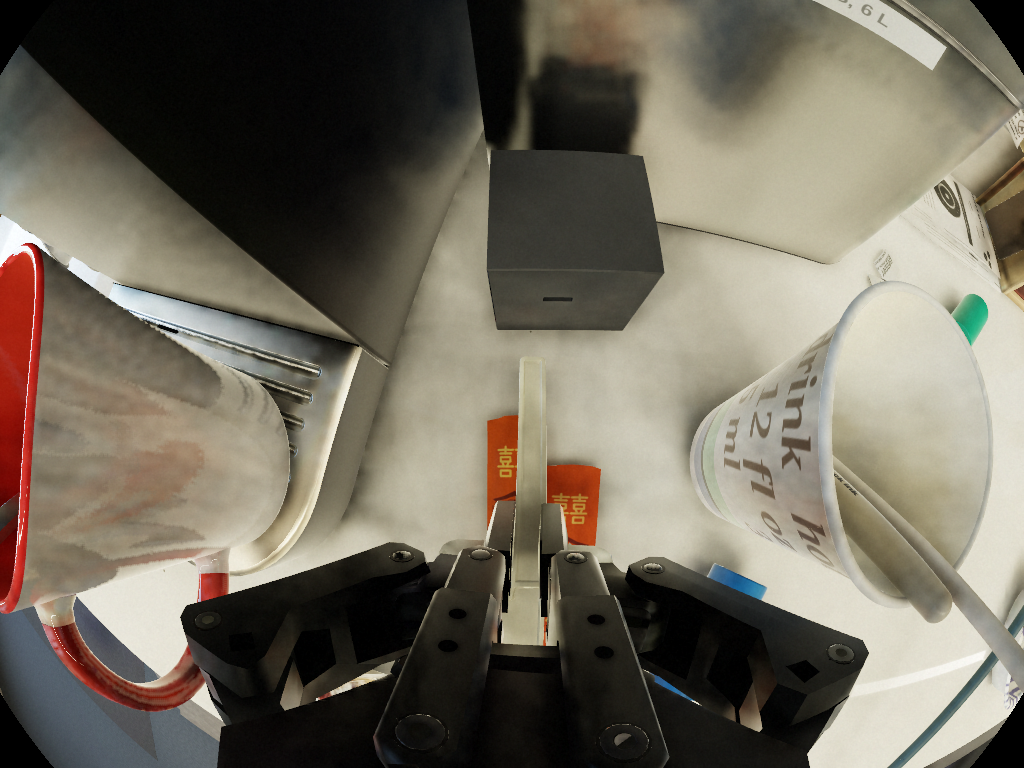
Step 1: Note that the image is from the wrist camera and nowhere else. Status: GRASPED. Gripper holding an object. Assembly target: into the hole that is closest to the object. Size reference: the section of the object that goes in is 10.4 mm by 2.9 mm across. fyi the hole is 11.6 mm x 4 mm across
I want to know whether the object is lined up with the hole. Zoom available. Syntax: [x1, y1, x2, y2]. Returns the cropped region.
[430, 230, 680, 480]
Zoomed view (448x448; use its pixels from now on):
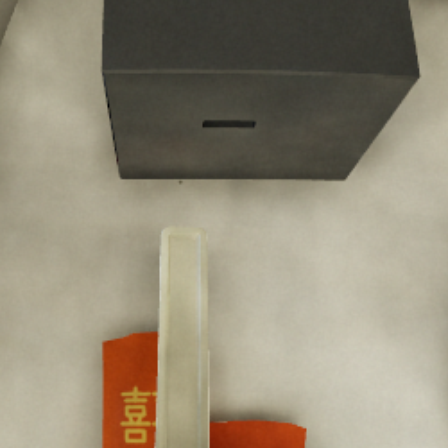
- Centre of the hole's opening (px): (229, 124)
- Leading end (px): (184, 228)
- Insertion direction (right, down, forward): [0.00, -0.98, 0.20]
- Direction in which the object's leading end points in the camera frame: [0.02, -0.98, 0.22]
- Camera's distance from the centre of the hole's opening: 16.2 cm
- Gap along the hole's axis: 23.8 mm
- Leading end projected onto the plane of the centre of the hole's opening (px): (182, 122)

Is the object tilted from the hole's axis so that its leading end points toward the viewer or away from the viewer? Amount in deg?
1° away

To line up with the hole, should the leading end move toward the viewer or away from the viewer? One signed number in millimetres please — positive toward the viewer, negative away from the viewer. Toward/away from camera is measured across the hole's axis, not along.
-1.4
